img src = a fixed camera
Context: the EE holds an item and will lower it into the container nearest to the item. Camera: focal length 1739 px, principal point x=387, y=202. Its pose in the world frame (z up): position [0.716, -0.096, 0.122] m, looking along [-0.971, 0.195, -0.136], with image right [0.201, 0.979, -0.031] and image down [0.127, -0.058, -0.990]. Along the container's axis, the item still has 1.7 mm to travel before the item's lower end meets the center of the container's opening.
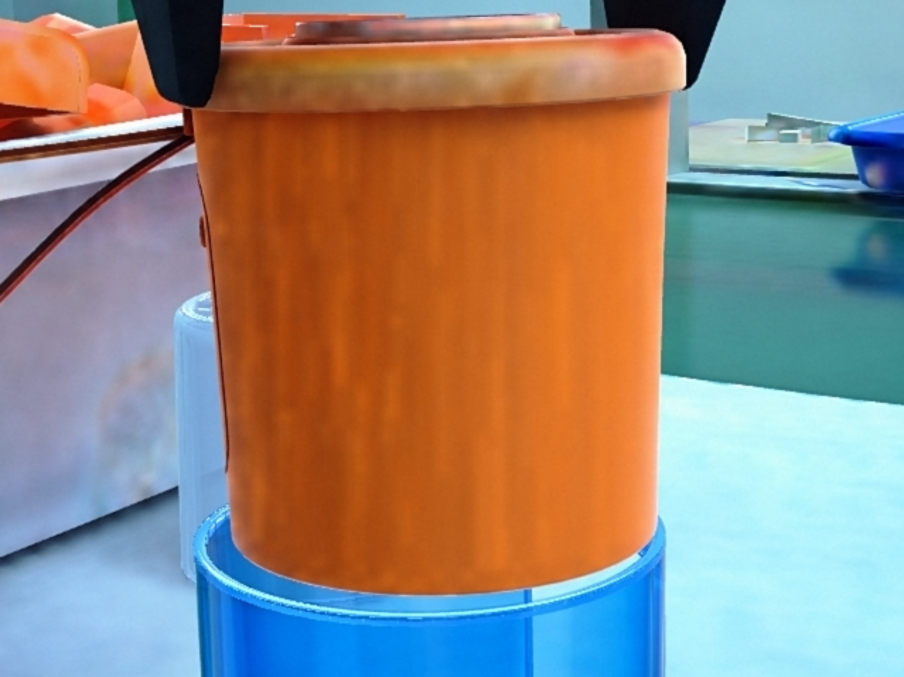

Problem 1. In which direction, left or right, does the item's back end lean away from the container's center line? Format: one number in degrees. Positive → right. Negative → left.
0
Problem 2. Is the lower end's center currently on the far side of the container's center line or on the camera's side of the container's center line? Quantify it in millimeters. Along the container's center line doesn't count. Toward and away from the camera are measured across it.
Camera's side, 3.9 mm
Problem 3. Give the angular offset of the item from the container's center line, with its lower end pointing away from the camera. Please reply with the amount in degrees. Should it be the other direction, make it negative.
-1
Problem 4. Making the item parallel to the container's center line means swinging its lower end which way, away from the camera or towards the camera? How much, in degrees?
Away, 1 degree
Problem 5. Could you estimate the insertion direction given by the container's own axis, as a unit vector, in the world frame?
[0.00, 0.00, -1.00]
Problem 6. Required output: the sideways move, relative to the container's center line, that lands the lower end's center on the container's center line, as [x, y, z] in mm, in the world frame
[-4.2, -0.9, 0.0]
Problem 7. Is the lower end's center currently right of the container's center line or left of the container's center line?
Right
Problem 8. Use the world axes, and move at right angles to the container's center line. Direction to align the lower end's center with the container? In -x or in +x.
-x
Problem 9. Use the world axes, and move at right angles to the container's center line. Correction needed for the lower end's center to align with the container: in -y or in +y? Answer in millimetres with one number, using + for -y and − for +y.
+0.9
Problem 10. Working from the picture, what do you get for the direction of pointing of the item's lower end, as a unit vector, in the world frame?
[0.02, 0.00, -1.00]
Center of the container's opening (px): x=428, y=529
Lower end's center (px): x=443, y=525
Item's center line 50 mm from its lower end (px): x=429, y=98
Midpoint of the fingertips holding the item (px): x=432, y=96
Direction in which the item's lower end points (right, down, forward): [0.03, 0.99, 0.11]
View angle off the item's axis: 73 degrees
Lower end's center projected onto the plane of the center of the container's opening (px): x=443, y=539
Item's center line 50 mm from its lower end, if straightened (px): x=431, y=99
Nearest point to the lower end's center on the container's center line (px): x=428, y=515
